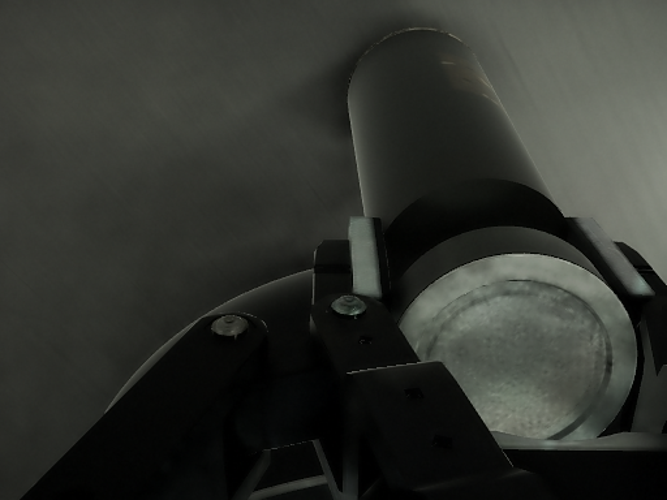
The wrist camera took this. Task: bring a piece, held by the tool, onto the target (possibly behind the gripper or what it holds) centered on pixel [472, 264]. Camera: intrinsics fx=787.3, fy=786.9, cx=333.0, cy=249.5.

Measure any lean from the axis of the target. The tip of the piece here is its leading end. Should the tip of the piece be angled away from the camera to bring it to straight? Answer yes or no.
no

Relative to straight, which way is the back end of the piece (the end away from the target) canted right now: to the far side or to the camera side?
Camera side

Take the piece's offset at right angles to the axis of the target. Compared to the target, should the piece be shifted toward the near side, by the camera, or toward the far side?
Toward the far side, 2.1 mm.
